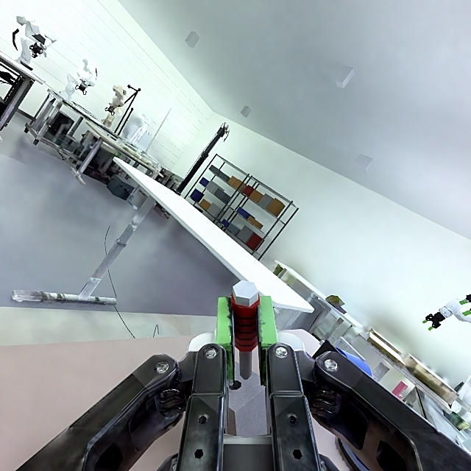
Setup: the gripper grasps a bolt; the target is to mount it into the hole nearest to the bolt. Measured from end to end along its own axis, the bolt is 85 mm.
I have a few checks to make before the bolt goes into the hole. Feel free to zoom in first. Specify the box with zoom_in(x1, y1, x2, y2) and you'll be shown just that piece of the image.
zoom_in(200, 320, 300, 420)
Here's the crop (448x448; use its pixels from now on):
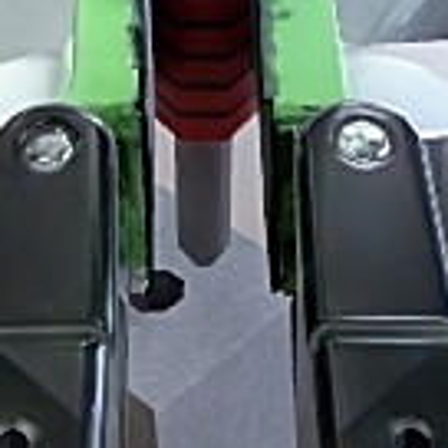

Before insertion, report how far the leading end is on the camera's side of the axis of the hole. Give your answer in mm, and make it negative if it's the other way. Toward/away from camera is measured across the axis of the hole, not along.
2.3

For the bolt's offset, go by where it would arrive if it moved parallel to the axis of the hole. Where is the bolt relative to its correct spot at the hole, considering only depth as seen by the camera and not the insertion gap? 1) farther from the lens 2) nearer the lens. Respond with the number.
2

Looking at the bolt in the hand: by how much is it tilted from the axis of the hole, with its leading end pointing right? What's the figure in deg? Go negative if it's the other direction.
-2

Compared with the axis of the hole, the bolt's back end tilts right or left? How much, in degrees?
right, 2°

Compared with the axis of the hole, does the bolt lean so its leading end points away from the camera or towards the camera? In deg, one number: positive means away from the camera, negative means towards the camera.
25

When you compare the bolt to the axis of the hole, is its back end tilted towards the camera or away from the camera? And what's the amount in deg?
towards, 25°

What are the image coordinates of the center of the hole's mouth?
(154, 290)

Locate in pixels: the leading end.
(203, 251)

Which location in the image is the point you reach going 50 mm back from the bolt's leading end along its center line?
(203, 49)

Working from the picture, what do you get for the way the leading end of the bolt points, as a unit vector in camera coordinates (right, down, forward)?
[0.02, 0.82, 0.57]

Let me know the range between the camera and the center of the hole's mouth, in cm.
22.1 cm

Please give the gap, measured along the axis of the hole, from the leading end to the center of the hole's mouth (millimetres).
7.7 mm

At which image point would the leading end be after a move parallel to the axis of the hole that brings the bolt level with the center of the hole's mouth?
(206, 296)
